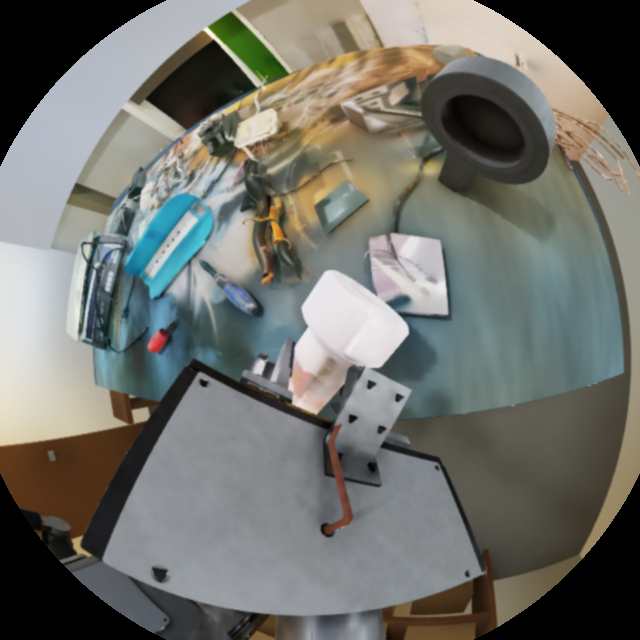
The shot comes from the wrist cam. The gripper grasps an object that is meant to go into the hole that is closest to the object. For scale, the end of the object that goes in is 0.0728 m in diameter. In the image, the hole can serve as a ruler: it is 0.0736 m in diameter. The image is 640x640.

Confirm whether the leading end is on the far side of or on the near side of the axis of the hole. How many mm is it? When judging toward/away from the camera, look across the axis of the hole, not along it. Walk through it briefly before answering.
Leading end at (370, 297), hole at (481, 133)
Gap along the axis ≈ 163.3 mm
Pushed straight in, it lands at (476, 144)
Its miss has a component of 12.3 px to the far side
Scale that way ≈ 0.75 px/mm
Offset = 12.3 / 0.75 = 16.4 mm
So: Far side, 16.4 mm

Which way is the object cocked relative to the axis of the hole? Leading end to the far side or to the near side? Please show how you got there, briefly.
If it were straight, the object would be seen about 90° from end-on
It's seen about 97° from end-on
Its rear end leans 97 - 90 = 7° to the far side, so its leading end points to the near side
So: Near side

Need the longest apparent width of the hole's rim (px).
95 px

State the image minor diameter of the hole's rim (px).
58 px

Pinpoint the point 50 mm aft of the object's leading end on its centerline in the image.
(330, 350)

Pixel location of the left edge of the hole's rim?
(441, 108)

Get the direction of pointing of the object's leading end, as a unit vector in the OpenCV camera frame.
[0.55, -0.78, -0.31]

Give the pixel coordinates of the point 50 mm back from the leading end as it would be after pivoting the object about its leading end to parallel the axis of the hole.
(329, 352)

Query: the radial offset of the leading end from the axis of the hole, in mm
16.5 mm
